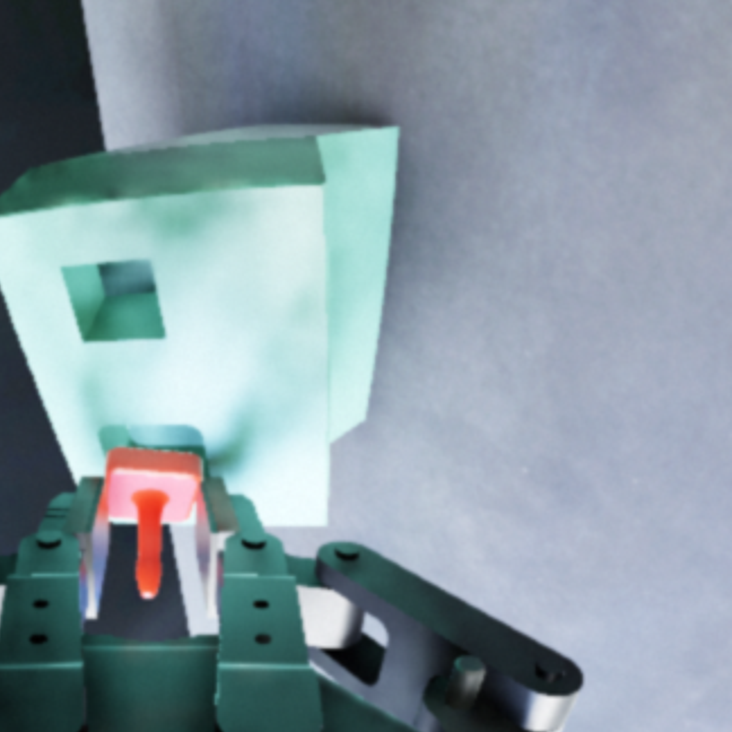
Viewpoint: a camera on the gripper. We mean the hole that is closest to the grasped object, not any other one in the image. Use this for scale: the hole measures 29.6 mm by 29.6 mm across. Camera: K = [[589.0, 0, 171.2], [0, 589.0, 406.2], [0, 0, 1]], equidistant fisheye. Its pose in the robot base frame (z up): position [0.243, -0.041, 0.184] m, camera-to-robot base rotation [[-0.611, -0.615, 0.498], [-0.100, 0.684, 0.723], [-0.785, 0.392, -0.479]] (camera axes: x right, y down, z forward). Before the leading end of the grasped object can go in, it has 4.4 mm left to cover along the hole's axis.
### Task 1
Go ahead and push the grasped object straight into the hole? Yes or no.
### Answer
No. Tilt the grasped object's back end 11° to the left and 5° nearer to the camera, pivoting on its leading end. Roll it 19° anticlockwise, as seen from its back end. Then push it straight in.
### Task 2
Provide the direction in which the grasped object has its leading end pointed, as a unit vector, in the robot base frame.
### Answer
[0.79, -0.04, -0.61]
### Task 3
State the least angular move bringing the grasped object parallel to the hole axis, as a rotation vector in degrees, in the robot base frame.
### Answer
[4, 10, 4]
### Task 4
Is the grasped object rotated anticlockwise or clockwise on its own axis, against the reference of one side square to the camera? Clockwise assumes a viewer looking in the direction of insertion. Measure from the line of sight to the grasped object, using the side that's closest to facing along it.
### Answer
Clockwise
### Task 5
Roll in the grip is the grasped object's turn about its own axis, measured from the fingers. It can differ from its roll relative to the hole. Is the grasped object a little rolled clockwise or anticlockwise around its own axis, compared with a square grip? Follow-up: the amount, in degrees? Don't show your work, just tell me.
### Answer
7° clockwise
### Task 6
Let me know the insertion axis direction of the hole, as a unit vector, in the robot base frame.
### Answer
[0.67, 0.06, -0.74]
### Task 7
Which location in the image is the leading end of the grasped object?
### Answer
[150, 474]
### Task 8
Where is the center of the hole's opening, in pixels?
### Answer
[156, 463]
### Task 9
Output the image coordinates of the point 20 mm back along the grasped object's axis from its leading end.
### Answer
[149, 538]
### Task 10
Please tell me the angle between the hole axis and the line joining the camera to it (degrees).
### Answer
49
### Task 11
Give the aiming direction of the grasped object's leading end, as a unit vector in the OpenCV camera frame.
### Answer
[0.00, -0.75, 0.66]
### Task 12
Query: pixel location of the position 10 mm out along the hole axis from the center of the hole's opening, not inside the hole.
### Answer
[149, 490]
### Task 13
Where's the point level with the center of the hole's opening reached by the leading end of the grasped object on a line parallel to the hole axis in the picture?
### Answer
[153, 463]
